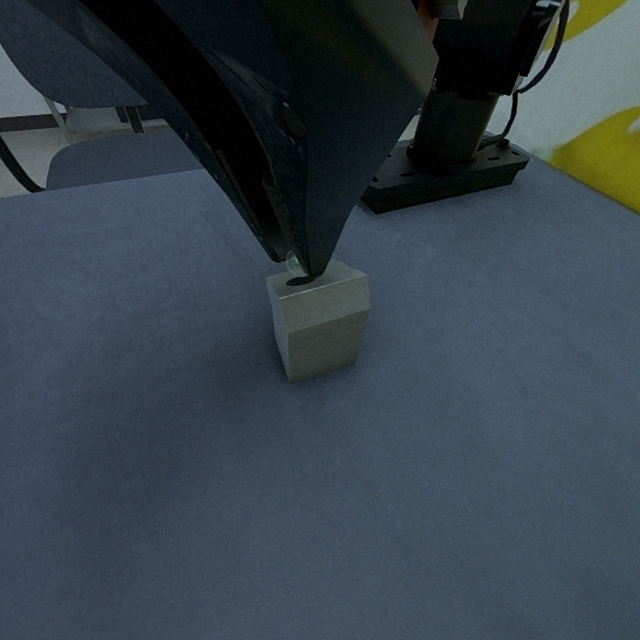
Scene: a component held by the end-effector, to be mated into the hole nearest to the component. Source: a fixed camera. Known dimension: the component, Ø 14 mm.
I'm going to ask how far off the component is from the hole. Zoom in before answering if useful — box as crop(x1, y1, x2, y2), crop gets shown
crop(260, 230, 360, 330)
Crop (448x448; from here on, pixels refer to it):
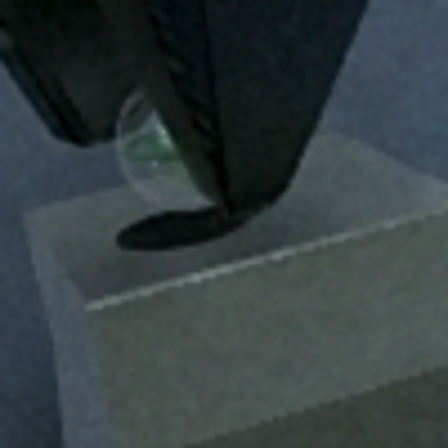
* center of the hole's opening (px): [182, 226]
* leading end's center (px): [197, 206]
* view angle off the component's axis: 72.6 degrees
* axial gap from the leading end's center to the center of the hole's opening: 2.6 mm
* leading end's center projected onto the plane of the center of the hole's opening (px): [202, 229]
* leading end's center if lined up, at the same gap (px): [178, 203]
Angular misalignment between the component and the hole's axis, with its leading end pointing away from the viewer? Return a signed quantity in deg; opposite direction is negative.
+1.6
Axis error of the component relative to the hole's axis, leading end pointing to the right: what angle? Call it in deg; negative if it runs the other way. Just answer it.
-0.3
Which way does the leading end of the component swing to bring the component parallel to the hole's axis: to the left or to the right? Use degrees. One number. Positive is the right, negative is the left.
+0.3
